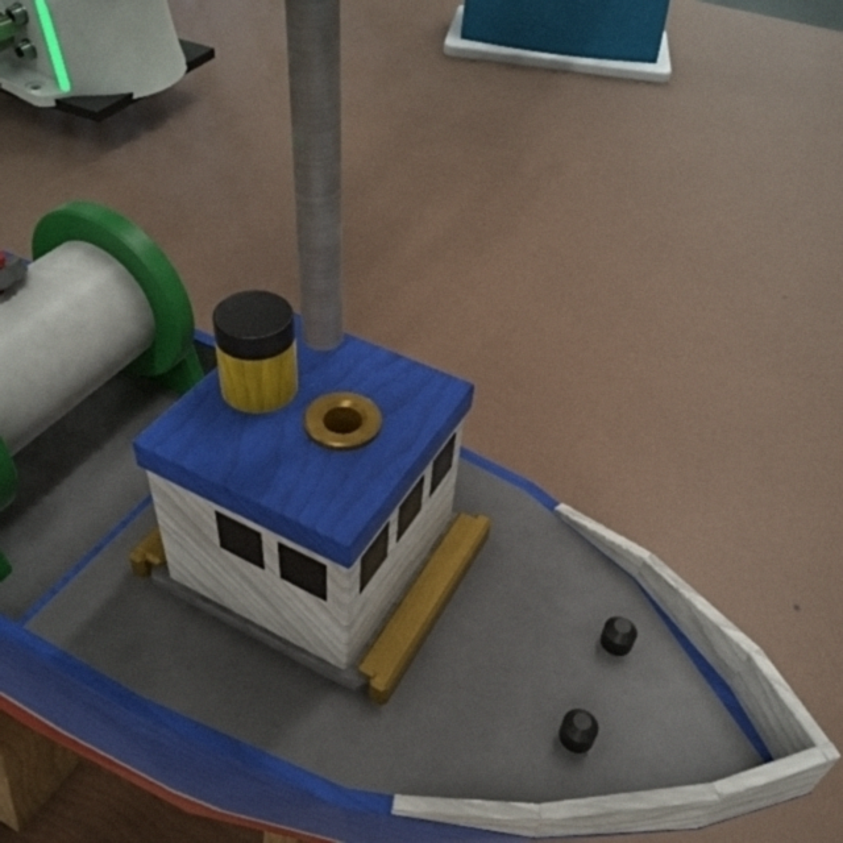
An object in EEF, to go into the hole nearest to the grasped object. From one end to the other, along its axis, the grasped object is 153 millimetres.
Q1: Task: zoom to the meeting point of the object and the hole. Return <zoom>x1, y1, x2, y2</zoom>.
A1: <zoom>160, 190, 470, 500</zoom>
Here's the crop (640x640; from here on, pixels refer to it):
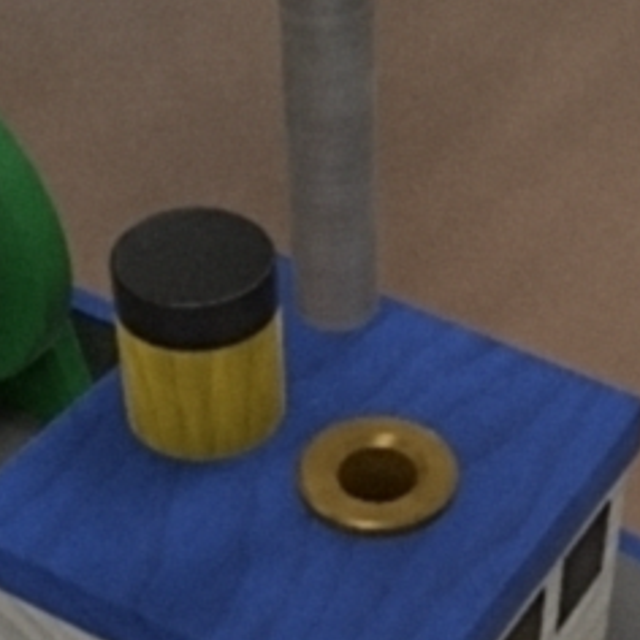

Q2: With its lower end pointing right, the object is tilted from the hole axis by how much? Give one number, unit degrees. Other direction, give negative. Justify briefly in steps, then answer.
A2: Lower end at [336, 319]
30 mm back along its center line: [328, 38]
If it were straight, that would be at [332, 40]
The difference has a component of 3.8 px left
At about 12.03 px/mm, that's 3.8 / 12.03 = 0.3 mm
Its back end leans asin(0.3 / 30) = 1° that way, so its lower end points right
Answer: 1

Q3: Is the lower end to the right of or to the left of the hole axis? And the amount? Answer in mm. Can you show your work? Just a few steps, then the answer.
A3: Lower end at [336, 319], hole at [377, 467]
Gap along the axis ≈ 22.2 mm
Pushed straight in, it lands at [339, 486]
Its miss has a component of 38.0 px left
Scale that way ≈ 9.61 px/mm
Offset = 38.0 / 9.61 = 4.0 mm
Answer: 4.0 mm left

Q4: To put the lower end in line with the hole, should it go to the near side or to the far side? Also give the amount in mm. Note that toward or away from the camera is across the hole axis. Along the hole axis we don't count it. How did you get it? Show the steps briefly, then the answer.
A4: Lower end at [336, 319], hole at [377, 467]
Gap along the axis ≈ 22.2 mm
Pushed straight in, it lands at [339, 486]
Its miss has a component of 18.0 px to the near side
Scale that way ≈ 6.66 px/mm
Offset = 18.0 / 6.66 = 2.7 mm
Answer: 2.7 mm to the far side

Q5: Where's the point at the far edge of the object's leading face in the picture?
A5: [337, 295]
